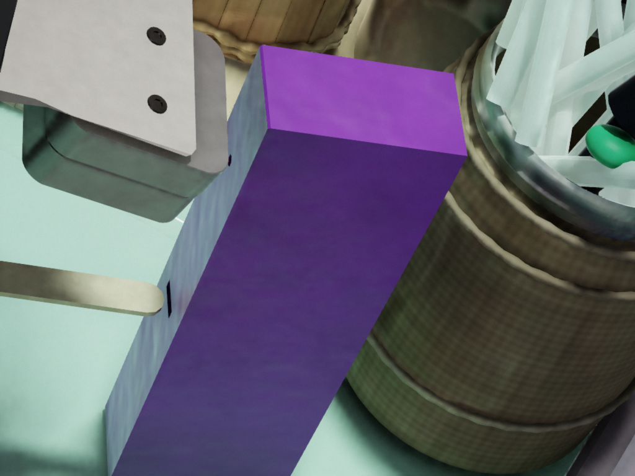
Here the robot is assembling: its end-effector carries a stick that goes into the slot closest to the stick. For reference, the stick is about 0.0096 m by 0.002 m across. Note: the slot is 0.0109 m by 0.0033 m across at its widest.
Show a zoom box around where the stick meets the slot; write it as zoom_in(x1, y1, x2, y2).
zoom_in(40, 220, 220, 400)
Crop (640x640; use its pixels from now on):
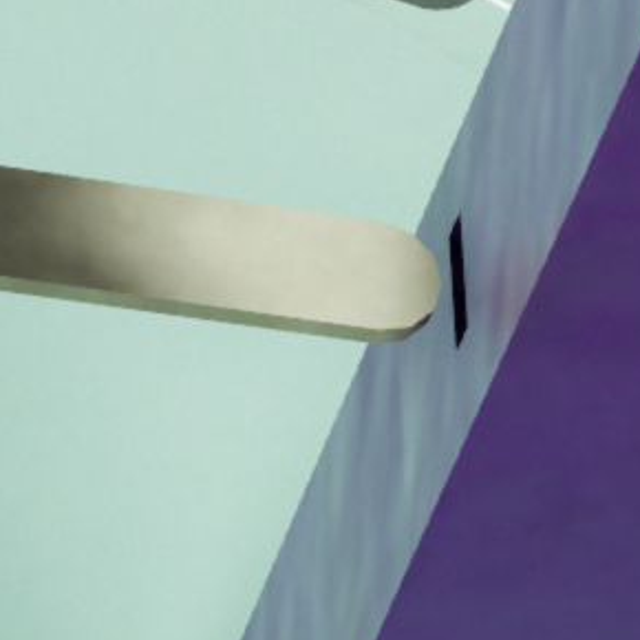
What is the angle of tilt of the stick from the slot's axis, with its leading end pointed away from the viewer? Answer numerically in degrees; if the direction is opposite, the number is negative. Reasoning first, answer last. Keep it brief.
Leading end at [438, 290]
30 mm back along its center line: [44, 234]
If it were straight, that would be at [43, 244]
The difference has a component of 0.4 px away from the viewer
At about 2.58 px/mm, that's 0.4 / 2.58 = 0.2 mm
Its tail end leans asin(0.2 / 30) = 0° that way
Answer: 0
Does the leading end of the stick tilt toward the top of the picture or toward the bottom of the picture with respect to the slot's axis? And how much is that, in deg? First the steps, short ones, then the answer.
Leading end at [438, 290]
30 mm back along its center line: [44, 234]
If it were straight, that would be at [43, 244]
The difference has a component of 10.6 px toward the top of the picture
At about 13.62 px/mm, that's 10.6 / 13.62 = 0.8 mm
Its tail end leans asin(0.8 / 30) = 2° that way, so its leading end points toward the bottom of the picture
Answer: 2 degrees down
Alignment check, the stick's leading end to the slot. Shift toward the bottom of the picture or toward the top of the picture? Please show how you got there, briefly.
Leading end at [438, 290], slot at [458, 281]
Gap along the axis ≈ 2.2 mm
Pushed straight in, it lands at [466, 294]
Its miss has a component of 11.6 px toward the bottom of the picture
Scale that way ≈ 13.38 px/mm
Offset = 11.6 / 13.38 = 0.9 mm
Answer: up
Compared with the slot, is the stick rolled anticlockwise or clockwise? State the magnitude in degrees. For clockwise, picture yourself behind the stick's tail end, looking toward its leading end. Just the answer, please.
5 degrees clockwise
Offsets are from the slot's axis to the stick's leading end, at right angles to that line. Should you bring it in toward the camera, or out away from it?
Out away from it
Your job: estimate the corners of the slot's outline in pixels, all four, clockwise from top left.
[460, 210], [467, 327], [456, 352], [448, 236]
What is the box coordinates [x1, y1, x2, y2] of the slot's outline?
[448, 210, 467, 352]
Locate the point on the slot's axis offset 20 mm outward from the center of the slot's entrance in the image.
[197, 251]
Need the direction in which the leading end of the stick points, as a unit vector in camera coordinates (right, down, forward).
[0.95, 0.15, 0.29]
